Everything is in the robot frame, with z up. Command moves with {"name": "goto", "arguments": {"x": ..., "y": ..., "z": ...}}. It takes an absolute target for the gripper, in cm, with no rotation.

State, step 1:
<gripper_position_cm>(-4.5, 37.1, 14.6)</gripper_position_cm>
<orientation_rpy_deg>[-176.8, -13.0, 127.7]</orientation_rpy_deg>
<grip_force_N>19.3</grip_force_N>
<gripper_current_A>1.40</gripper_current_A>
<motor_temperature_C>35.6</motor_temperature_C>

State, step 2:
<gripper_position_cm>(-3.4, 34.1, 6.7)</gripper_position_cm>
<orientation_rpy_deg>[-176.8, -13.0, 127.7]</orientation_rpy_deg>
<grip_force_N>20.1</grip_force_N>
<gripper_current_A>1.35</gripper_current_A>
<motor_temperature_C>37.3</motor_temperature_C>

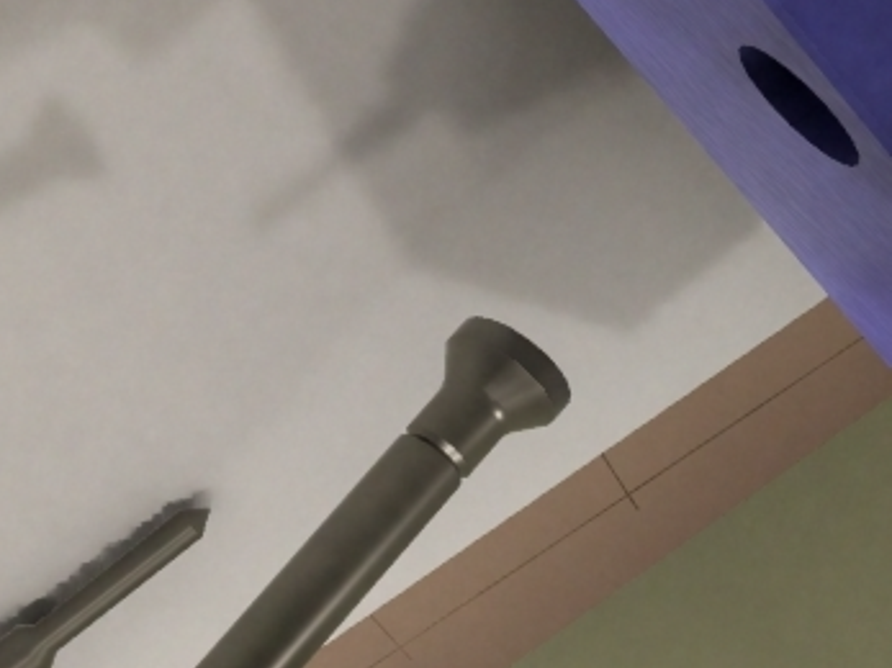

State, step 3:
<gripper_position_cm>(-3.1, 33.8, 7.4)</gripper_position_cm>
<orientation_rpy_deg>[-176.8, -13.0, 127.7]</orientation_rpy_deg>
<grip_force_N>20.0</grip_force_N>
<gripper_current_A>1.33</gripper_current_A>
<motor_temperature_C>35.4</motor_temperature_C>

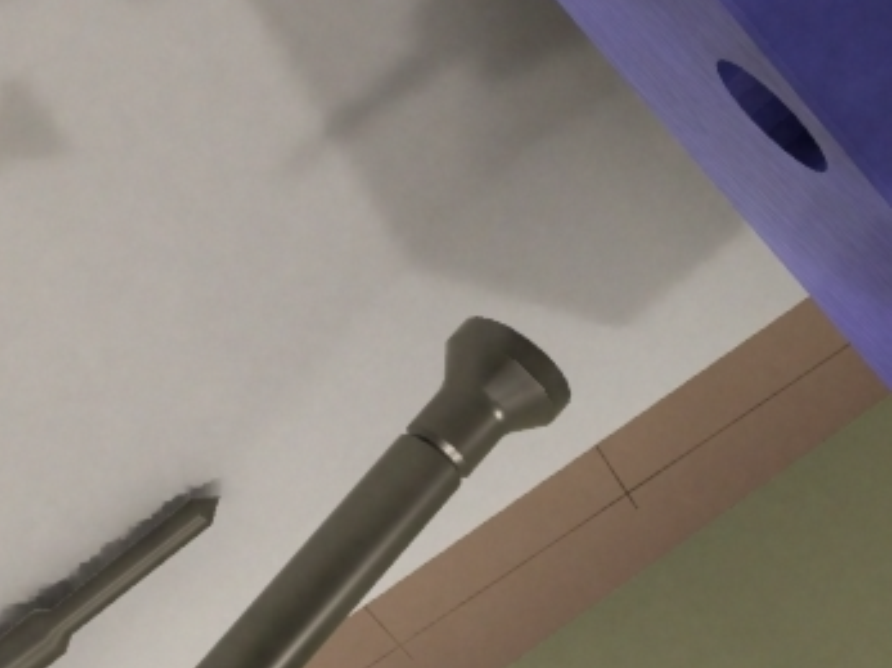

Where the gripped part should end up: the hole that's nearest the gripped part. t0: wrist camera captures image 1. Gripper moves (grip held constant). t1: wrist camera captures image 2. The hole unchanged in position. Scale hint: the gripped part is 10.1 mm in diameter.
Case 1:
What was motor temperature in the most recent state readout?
35.4 C
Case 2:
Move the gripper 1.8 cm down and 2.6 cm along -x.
{"name": "goto", "arguments": {"x": -5.7, "y": 33.8, "z": 5.6}}
